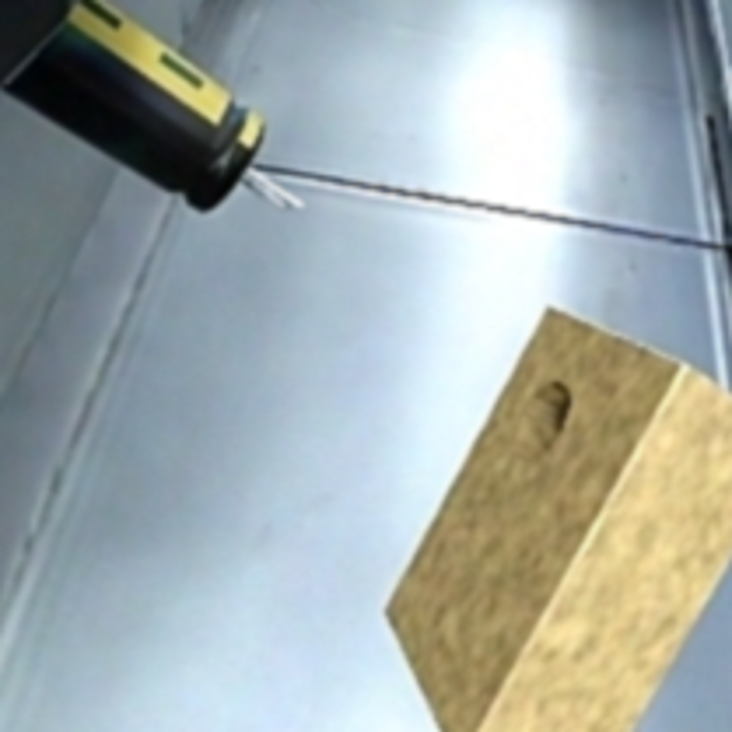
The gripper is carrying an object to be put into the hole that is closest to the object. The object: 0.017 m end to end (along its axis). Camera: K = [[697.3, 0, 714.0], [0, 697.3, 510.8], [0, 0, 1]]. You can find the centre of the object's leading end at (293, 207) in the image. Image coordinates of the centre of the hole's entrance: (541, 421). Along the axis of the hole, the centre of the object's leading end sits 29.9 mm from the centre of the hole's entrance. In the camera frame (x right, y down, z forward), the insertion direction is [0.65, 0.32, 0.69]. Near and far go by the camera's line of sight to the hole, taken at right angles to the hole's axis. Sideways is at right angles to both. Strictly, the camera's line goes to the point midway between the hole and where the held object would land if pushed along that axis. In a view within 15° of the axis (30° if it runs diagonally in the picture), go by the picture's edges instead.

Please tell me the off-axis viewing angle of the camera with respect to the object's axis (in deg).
78.8

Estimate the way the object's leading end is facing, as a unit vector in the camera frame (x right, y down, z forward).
[0.57, 0.36, 0.74]

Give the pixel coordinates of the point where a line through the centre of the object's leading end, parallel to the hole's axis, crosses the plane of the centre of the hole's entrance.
(591, 379)

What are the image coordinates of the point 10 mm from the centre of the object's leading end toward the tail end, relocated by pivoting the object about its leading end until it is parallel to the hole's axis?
(137, 117)

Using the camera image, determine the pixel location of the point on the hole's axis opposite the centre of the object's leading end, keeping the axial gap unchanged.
(248, 277)

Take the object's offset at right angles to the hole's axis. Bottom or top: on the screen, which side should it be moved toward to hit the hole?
bottom

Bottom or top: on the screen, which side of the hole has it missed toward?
top

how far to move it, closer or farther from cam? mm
farther, 5.5 mm

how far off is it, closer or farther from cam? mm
closer, 5.5 mm
